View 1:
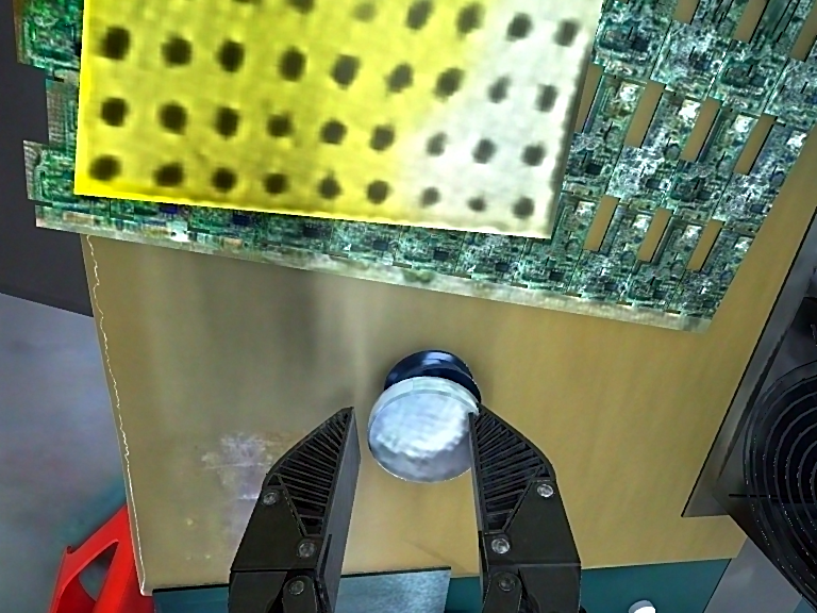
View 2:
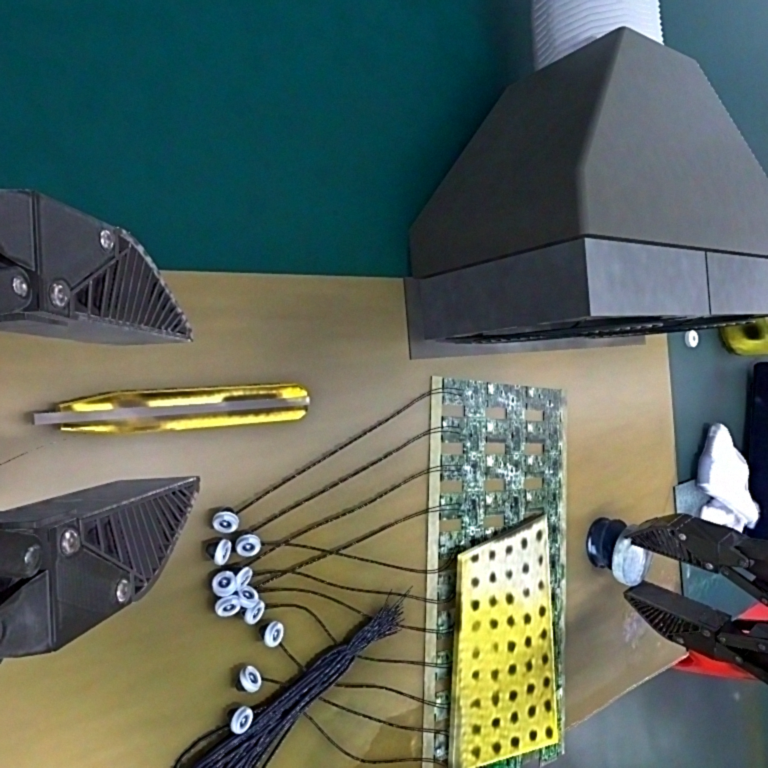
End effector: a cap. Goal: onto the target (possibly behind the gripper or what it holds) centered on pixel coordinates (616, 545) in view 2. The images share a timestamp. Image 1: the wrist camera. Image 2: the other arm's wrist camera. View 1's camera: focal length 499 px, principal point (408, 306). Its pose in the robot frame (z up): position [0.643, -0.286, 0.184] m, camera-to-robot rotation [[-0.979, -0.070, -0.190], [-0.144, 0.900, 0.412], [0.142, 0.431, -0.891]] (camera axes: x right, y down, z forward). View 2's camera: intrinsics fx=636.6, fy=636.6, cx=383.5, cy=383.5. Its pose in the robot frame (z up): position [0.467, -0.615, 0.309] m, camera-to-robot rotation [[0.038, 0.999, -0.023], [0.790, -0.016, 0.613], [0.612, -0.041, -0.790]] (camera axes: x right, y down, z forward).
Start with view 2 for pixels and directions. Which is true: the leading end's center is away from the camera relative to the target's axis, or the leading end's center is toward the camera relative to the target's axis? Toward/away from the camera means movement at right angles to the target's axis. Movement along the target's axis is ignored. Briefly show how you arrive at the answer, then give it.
View 2: leading end at (628, 553), target at (616, 545)
View 1: leading end at (426, 424), target at (434, 409)
Let g be the gap along the axis, d the offset away from view 2's camera, and s the offset downward in view 2
s ≈ 4.5 mm
In view 2 it looks 8.9 mm out along the axis: 0.85 g + 0.53 d = 8.9
In view 1 it looks -4.8 mm across the axis (right is positive): -0.63 d - 0.78 s = -4.8
Solving: g = 9.2 mm, d = 2.0 mm
Final answer: Away
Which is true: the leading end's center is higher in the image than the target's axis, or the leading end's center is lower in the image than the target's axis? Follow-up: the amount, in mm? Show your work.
Leading end at (628, 553), target at (616, 545)
Gap along the axis ≈ 9.1 mm
Pushed straight on, it lands at (617, 551)
Its miss has a component of 5.7 px down in the image
Scale that way ≈ 1.29 px/mm
Offset = 5.7 / 1.29 = 4.4 mm
Final answer: Lower, 4.4 mm
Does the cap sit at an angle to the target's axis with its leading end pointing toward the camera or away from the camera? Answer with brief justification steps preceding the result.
If it were straight, the cap would be seen about 59° from end-on
It's seen about 64° from end-on
Its rear end leans 64 - 59 = 5° away from the camera, so its leading end points toward the camera
Final answer: Toward
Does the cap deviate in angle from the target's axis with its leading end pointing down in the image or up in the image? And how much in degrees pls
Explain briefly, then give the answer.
Leading end at (628, 553)
10 mm back along its center line: (640, 557)
If it were straight, that would be at (640, 555)
The difference has a component of 2.0 px down in the image
At about 1.33 px/mm, that's 2.0 / 1.33 = 1.5 mm
Its rear end leans asin(1.5 / 10) = 9° that way, so its leading end points up in the image
Final answer: Up, 9°
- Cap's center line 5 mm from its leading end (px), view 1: (426, 432)
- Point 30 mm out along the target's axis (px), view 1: (450, 459)
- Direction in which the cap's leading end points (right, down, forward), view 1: [0.02, -0.44, 0.90]
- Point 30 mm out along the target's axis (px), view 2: (652, 551)
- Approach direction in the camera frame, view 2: [-0.61, 0.04, 0.79]
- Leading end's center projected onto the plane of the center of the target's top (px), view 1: (422, 410)
